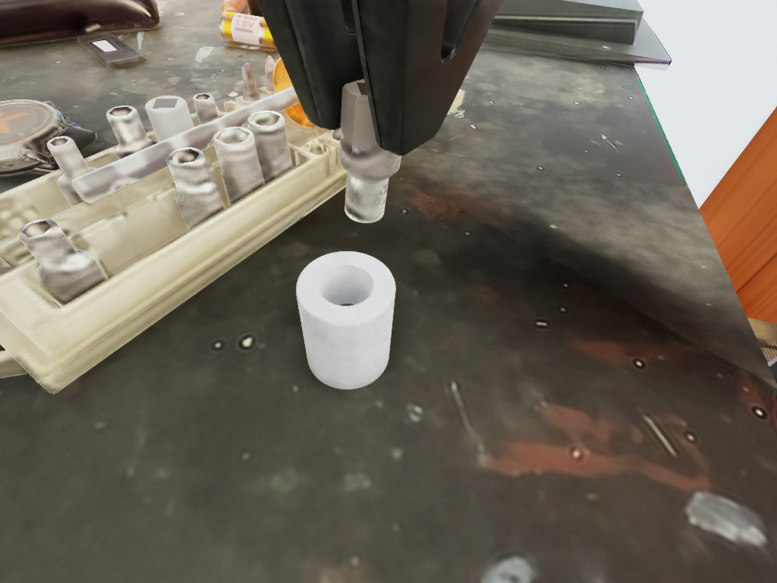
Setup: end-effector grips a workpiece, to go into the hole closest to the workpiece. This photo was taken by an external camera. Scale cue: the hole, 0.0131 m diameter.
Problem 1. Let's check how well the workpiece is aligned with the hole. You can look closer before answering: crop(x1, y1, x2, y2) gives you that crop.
crop(190, 100, 490, 400)
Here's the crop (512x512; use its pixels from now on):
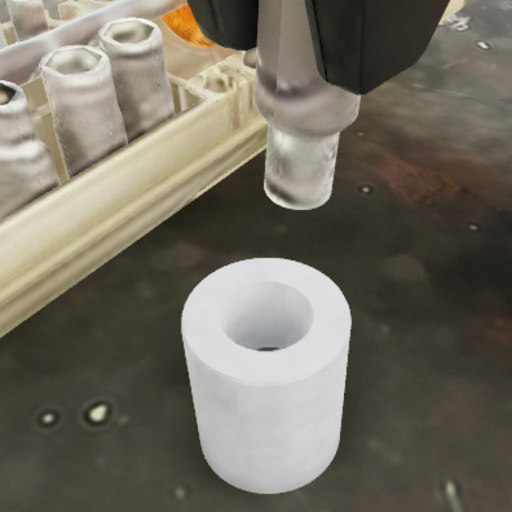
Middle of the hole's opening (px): (266, 315)
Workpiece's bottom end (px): (297, 192)
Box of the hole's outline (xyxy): [219, 281, 313, 351]
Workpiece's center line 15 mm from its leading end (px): (309, 76)
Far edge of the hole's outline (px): (267, 281)
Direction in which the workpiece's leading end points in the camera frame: [-0.13, 0.73, 0.67]
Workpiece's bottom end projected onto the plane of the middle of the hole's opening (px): (296, 292)
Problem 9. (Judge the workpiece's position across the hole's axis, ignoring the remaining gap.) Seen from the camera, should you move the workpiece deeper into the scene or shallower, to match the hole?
Shallower
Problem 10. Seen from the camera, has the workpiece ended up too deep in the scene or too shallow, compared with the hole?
Too deep
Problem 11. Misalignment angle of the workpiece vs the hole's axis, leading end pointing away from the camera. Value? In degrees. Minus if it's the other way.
-5
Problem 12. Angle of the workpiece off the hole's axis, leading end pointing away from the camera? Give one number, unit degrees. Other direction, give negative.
-5
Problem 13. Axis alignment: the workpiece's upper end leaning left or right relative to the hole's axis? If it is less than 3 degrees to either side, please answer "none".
Right
